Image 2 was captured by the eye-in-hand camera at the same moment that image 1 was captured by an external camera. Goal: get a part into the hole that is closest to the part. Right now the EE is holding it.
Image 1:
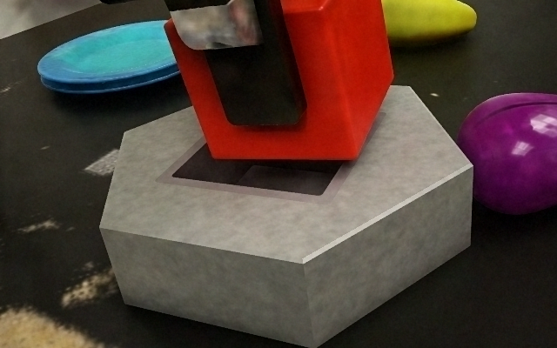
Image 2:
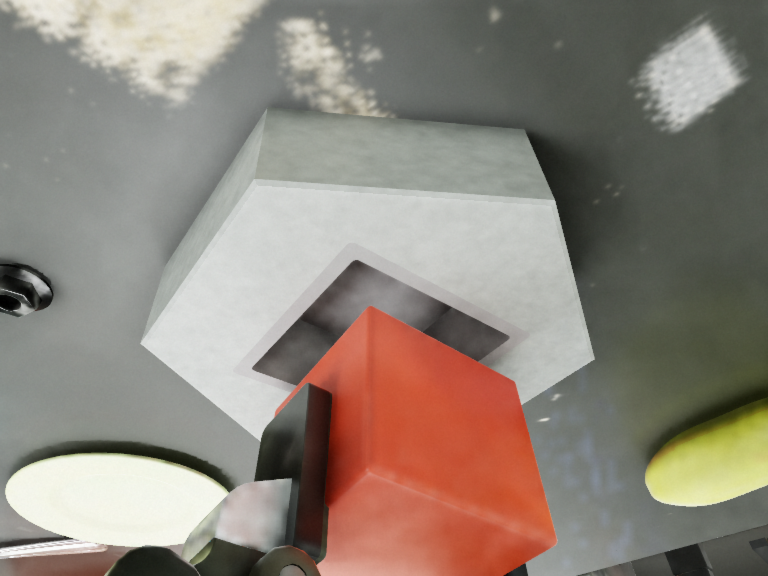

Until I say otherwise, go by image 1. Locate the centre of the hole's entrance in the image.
(276, 145)

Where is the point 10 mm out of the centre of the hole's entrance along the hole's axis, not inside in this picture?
(272, 116)

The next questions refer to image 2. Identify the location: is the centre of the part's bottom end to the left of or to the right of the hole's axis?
right

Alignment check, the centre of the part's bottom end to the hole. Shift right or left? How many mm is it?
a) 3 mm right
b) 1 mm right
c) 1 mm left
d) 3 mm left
d

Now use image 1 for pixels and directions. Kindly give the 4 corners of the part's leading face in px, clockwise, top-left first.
(268, 84), (395, 77), (356, 161), (212, 160)

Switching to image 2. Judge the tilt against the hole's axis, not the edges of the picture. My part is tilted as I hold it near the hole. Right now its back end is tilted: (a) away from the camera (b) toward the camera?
b

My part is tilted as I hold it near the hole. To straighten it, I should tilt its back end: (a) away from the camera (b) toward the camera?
a

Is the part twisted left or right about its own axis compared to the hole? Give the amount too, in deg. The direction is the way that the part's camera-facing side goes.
1° left

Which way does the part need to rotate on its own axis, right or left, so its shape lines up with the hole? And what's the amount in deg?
1° right

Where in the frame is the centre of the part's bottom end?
(393, 395)

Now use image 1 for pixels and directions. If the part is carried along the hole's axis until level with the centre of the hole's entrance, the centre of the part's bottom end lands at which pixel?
(308, 133)

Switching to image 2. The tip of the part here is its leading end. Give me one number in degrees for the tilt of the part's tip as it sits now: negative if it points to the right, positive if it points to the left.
-2°

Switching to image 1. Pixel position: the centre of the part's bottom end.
(306, 117)

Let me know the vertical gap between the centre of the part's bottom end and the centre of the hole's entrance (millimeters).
5

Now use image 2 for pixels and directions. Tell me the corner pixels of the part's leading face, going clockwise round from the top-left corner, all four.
(369, 302), (516, 380), (411, 466), (274, 409)

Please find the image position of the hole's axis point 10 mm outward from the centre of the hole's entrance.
(381, 385)

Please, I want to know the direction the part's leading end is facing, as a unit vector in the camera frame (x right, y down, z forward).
[-0.01, -0.62, 0.79]

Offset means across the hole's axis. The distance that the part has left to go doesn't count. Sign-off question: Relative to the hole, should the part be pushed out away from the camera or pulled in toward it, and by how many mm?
In toward the camera, 12 mm

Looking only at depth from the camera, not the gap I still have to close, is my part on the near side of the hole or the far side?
It's on the far side.

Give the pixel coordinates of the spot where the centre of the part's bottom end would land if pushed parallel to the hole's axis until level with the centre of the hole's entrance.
(391, 378)

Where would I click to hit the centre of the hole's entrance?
(379, 353)

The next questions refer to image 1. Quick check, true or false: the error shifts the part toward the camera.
False

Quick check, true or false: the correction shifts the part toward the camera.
True

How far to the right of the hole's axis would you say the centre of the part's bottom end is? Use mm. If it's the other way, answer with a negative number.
11

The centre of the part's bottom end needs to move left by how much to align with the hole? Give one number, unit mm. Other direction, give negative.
11
